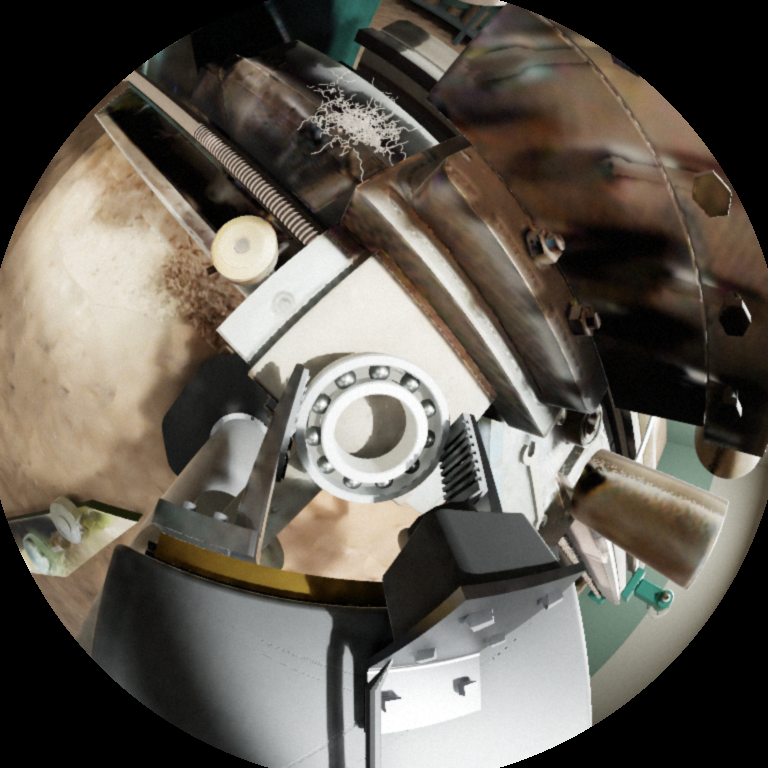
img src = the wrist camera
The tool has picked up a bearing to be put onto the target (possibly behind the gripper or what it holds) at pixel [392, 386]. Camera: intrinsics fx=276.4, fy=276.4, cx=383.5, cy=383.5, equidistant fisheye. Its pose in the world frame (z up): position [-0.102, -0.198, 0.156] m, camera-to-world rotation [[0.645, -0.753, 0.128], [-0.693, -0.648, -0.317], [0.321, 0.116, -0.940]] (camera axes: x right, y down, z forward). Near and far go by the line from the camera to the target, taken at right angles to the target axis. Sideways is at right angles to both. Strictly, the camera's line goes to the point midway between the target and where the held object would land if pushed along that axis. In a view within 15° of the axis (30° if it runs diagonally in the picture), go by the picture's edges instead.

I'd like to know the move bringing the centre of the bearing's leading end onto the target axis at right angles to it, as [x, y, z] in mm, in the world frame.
[22.9, -1.0, 0.0]

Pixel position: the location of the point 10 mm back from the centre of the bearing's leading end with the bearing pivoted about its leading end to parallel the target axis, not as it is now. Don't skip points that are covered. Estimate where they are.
(375, 429)

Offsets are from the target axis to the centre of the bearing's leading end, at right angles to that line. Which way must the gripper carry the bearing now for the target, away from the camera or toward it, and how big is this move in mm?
Away from the camera, 5.1 mm.

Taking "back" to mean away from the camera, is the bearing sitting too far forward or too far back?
too far forward

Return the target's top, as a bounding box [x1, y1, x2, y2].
[245, 247, 498, 508]

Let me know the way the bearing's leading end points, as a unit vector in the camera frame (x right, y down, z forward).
[-0.23, -0.17, 0.96]

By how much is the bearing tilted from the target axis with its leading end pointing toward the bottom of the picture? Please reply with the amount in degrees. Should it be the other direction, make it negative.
-5.5

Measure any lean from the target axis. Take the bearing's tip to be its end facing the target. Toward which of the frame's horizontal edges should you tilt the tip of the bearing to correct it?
Toward the bottom edge

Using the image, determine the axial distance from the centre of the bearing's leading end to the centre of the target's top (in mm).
12.5 mm

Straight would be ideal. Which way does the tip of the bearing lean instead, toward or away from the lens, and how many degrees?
Away from the lens, 3.1°

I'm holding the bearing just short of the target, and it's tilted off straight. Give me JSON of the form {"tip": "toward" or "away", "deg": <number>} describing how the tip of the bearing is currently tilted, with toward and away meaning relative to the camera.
{"tip": "away", "deg": 3.1}

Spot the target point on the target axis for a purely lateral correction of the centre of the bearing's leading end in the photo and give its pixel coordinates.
(401, 390)

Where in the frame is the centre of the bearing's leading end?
(369, 424)

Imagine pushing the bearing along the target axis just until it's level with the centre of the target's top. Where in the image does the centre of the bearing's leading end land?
(363, 418)

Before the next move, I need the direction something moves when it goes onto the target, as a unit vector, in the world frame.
[0.00, 0.00, -1.00]

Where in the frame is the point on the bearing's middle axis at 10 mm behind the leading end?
(373, 430)
